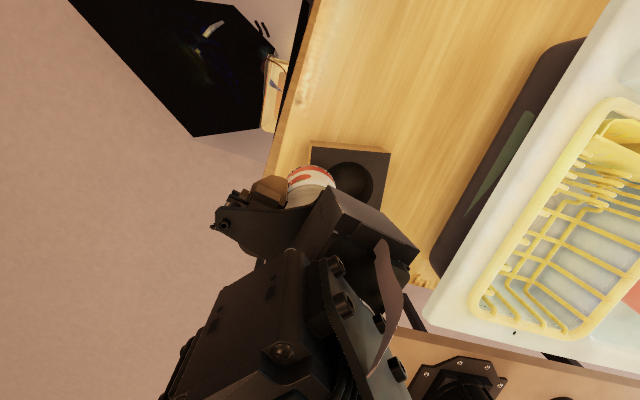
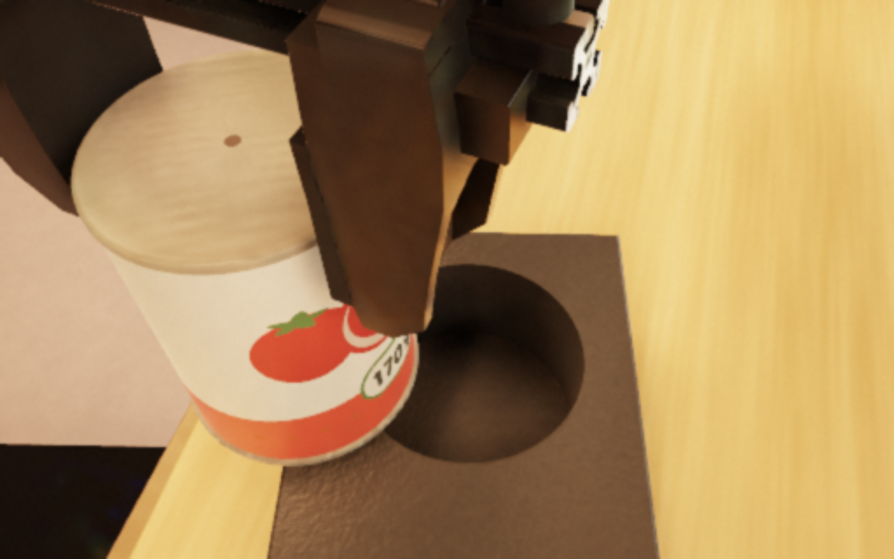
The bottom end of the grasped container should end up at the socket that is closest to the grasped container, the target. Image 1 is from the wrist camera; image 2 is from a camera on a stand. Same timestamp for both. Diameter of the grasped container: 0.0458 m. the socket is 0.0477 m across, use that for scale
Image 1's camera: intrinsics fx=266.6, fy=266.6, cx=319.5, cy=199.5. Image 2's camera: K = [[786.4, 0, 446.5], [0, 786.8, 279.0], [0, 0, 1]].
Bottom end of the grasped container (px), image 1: [309, 190]
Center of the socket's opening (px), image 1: [346, 188]
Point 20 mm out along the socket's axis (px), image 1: [350, 196]
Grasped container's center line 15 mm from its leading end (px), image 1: [309, 196]
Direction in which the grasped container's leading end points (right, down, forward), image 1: [-0.05, -0.35, 0.94]
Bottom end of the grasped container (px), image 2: [305, 361]
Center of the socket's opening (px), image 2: [467, 354]
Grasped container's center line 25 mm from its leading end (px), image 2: [280, 285]
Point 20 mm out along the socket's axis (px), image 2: [468, 297]
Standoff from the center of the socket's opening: 2.1 mm
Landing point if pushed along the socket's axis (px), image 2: [307, 367]
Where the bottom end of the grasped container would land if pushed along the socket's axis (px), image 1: [309, 189]
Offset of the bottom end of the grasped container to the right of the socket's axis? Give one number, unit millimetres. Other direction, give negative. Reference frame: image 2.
-32.8
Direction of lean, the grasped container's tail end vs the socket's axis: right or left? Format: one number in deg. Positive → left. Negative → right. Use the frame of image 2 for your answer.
1
